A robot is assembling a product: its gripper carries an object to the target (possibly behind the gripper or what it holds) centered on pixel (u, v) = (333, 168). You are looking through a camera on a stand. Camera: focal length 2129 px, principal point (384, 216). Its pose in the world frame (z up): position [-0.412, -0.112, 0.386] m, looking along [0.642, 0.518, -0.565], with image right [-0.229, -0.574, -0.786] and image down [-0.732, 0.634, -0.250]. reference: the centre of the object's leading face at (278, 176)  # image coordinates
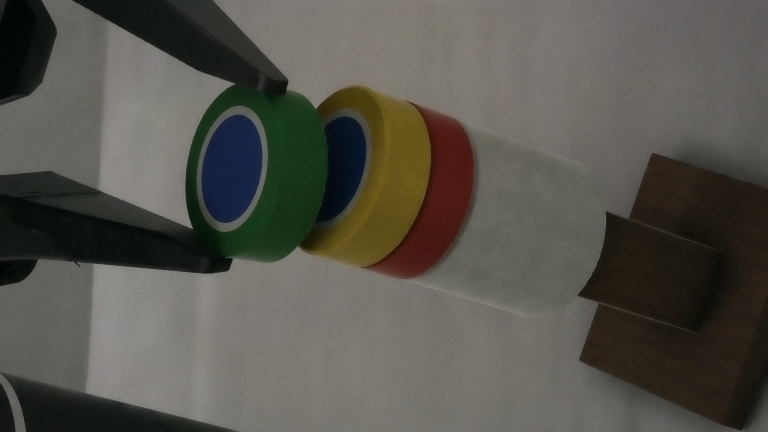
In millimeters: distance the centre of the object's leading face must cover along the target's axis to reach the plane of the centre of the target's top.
6.2 mm
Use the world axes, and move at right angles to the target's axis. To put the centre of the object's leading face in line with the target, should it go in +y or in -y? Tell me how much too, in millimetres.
-y, 11.6 mm
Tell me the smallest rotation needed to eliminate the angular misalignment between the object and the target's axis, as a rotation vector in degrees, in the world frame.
[4, 6, 0]
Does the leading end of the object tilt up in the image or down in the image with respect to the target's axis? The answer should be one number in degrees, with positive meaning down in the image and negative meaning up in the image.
-7
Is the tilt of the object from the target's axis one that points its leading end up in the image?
Yes
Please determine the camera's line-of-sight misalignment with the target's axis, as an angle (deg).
57°
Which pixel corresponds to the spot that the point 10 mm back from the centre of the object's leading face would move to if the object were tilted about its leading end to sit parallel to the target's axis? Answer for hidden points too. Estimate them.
(242, 165)
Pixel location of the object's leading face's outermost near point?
(326, 192)
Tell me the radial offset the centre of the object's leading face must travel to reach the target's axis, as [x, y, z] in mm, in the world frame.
[-5.6, -11.6, 0.0]
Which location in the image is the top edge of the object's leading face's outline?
(296, 91)
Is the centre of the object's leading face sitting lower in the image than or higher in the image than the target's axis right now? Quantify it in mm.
Lower, 5.6 mm
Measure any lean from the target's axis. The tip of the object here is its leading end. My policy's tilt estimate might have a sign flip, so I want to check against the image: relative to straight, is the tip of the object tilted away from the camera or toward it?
The tip is tilted away from the camera.
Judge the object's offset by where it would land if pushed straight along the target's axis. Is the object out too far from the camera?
Yes
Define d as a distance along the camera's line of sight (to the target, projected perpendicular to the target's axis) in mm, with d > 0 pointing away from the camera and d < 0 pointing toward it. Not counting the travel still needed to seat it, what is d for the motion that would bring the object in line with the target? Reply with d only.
-11.6
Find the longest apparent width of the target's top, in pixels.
177 px
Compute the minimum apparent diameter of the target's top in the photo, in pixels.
95 px
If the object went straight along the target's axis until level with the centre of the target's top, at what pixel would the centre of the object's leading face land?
(299, 183)
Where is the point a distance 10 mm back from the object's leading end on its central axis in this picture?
(242, 170)
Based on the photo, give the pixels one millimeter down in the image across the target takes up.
4.4
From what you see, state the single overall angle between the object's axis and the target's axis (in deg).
7°
